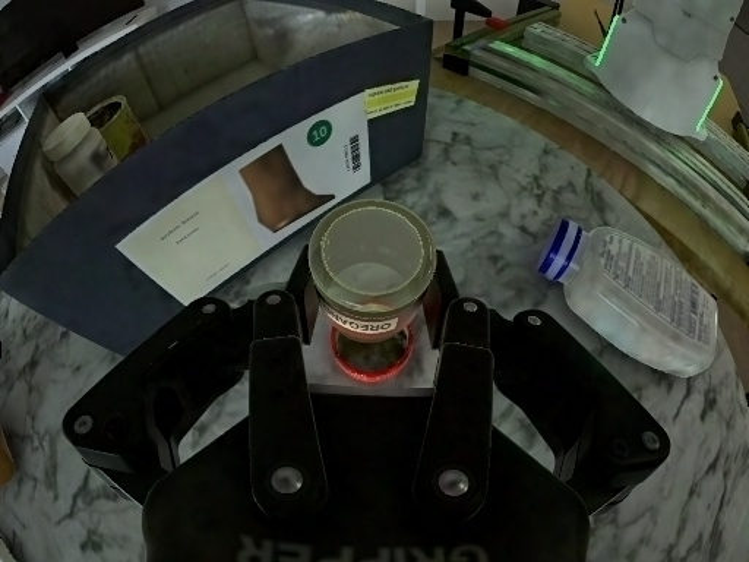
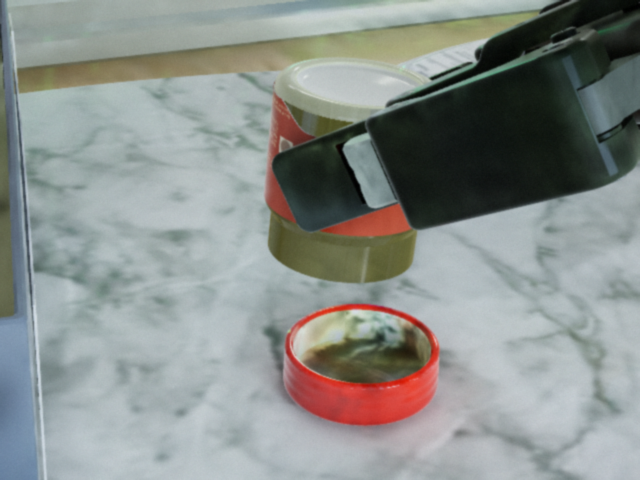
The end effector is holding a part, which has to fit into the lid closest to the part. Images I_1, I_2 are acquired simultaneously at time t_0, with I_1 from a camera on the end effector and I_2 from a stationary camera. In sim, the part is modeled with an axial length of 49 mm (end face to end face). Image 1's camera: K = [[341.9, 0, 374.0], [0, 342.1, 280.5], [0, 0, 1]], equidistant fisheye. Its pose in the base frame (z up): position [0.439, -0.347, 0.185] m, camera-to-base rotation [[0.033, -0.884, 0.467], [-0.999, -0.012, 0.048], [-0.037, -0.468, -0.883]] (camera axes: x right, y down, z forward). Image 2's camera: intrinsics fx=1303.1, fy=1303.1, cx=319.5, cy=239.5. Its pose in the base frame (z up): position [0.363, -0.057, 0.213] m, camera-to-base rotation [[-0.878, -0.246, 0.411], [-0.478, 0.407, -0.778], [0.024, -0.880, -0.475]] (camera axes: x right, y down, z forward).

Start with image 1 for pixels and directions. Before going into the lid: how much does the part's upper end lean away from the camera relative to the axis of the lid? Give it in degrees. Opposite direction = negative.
-3

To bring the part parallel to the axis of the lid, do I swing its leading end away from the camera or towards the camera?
Towards

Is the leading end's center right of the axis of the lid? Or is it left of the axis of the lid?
Right

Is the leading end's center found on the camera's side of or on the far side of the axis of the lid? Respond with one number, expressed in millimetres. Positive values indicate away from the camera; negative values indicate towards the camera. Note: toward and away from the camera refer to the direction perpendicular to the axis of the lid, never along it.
7.7

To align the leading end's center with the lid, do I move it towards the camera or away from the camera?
Towards

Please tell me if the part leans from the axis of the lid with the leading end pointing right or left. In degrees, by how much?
4 degrees left

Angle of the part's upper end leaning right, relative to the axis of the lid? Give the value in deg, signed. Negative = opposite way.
4

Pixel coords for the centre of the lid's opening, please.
(371, 336)

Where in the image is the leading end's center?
(369, 300)

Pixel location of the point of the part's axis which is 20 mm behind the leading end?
(370, 282)

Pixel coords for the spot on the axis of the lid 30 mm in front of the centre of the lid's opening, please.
(368, 314)

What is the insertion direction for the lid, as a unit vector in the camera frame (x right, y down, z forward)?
[0.04, 0.47, 0.88]

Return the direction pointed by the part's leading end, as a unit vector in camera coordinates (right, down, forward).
[-0.04, 0.42, 0.91]

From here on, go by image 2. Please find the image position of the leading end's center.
(340, 249)

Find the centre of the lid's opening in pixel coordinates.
(362, 342)

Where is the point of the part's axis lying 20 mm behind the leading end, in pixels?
(348, 182)

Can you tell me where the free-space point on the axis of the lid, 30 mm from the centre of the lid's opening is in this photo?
(366, 249)

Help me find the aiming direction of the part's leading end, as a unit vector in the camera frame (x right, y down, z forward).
[-0.10, 0.90, 0.43]

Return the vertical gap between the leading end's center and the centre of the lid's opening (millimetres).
28.0

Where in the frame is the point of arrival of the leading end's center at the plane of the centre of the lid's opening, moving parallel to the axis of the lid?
(337, 335)

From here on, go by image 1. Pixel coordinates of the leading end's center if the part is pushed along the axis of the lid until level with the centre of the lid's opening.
(371, 322)
